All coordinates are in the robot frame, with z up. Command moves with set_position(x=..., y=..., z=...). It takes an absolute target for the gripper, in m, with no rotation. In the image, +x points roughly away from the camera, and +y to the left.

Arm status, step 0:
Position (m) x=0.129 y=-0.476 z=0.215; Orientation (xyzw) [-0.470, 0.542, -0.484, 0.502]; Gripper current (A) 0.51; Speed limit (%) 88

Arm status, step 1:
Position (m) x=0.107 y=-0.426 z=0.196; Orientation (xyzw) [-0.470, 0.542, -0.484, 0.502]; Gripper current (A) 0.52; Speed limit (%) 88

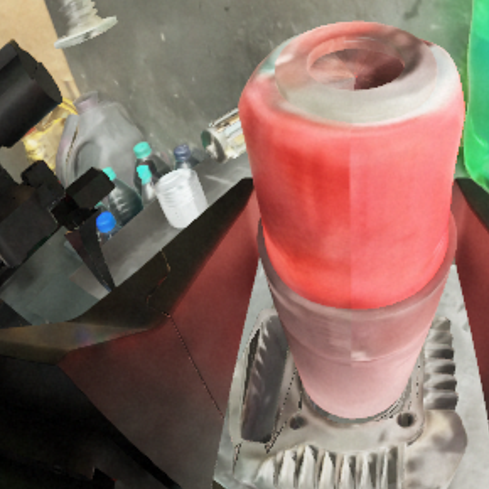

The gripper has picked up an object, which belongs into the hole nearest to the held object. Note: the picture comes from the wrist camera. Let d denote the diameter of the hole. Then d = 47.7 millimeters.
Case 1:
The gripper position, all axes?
x=0.107 y=-0.426 z=0.196
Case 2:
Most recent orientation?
[-0.470, 0.542, -0.484, 0.502]
